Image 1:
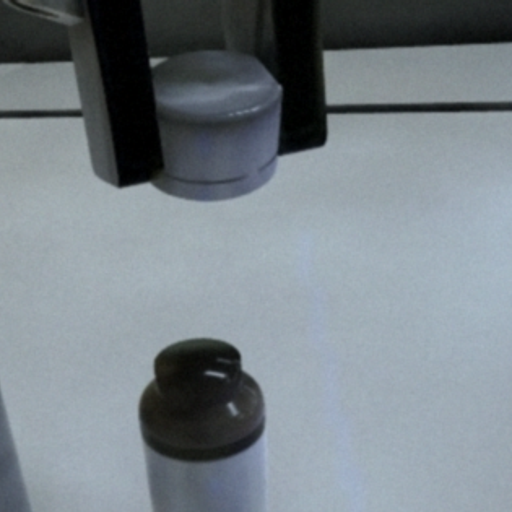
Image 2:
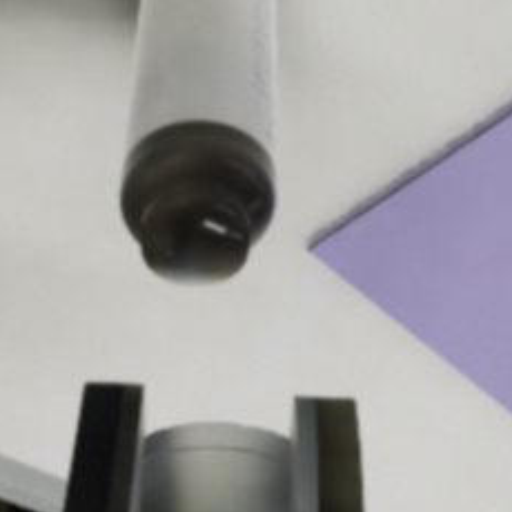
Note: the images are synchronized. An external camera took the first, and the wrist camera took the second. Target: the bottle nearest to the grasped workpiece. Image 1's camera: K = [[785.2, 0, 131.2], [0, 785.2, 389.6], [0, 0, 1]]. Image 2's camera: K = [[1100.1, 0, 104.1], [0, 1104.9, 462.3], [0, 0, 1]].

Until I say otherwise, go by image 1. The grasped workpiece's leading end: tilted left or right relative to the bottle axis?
Left
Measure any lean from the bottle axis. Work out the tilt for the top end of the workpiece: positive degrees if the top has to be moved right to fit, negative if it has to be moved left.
-3°
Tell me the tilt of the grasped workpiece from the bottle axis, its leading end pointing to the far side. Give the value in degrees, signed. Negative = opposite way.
14
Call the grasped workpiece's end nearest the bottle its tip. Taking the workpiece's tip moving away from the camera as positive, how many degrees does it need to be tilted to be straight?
-14°
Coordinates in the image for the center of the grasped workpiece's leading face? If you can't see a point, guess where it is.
[209, 163]
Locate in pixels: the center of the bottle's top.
[197, 360]
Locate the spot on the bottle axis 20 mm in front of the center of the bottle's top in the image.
[188, 261]
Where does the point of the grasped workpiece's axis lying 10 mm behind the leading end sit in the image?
[209, 104]
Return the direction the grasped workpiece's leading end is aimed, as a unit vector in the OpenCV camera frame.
[0.06, 0.66, 0.75]
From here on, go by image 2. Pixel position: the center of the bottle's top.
[194, 249]
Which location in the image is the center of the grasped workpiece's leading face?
[219, 451]
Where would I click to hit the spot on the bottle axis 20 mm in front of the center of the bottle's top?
[189, 353]
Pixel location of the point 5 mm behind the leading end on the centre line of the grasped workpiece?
[217, 488]
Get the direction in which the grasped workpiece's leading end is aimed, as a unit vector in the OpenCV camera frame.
[0.08, -0.94, 0.33]
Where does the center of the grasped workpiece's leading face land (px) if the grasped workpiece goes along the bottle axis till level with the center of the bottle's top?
[225, 251]
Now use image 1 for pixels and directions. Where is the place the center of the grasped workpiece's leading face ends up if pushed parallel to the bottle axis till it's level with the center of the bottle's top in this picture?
[221, 356]
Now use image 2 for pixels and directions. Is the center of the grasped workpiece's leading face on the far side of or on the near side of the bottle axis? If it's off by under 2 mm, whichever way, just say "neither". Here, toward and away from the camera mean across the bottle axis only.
neither
